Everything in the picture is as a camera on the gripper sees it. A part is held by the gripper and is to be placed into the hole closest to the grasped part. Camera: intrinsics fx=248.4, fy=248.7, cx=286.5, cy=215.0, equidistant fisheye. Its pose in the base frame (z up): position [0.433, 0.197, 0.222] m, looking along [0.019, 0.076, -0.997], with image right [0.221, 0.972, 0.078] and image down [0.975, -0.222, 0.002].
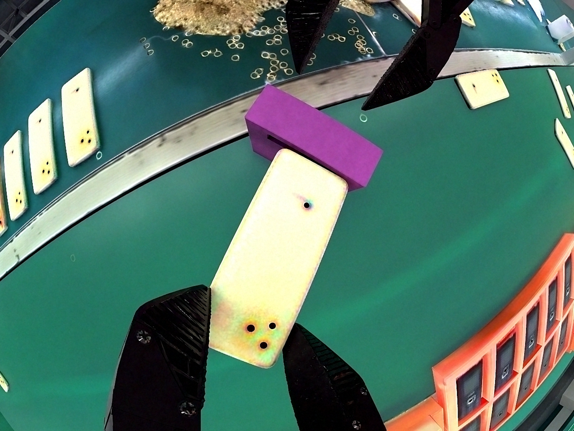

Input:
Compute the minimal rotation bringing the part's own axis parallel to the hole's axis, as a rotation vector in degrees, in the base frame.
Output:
[10, 11, -4]
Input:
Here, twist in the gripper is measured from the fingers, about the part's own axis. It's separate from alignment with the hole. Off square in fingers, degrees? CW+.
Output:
-14°
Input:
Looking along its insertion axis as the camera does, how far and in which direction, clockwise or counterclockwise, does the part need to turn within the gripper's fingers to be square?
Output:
It needs to turn 14° clockwise in the fingers.
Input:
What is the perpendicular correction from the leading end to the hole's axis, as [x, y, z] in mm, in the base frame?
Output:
[-7.2, -7.8, -4.5]
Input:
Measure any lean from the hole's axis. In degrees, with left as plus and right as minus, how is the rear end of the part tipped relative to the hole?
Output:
-4°
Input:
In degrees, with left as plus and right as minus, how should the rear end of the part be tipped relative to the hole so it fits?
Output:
+4°
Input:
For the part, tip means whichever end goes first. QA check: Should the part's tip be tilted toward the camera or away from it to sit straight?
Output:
The tip should be tilted 15° toward the camera.
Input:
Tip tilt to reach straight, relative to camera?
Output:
15° toward the camera.
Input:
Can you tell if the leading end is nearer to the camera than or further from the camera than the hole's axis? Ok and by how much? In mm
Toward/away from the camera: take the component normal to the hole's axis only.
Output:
Can't tell exactly from this view: somewhere between 7.0 mm nearer and 4.0 mm further. A closer look or another angle would help.
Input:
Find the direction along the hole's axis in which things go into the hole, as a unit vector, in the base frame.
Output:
[-0.74, 0.68, 0.00]
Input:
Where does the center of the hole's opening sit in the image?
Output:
(301, 155)
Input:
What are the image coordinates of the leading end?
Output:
(315, 165)
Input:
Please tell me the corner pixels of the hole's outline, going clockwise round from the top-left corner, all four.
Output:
(267, 133), (338, 174), (334, 176), (267, 138)
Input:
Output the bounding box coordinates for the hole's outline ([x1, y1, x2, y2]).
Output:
[267, 133, 338, 176]
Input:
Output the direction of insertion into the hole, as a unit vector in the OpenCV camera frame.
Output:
[0.49, -0.87, 0.04]
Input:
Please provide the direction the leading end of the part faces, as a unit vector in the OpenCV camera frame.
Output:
[0.40, -0.87, 0.28]
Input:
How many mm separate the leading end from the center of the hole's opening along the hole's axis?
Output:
2.5 mm
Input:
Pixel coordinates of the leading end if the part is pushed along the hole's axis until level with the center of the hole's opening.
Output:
(317, 162)
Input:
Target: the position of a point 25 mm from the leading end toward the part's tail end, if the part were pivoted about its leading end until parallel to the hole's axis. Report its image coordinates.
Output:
(295, 200)
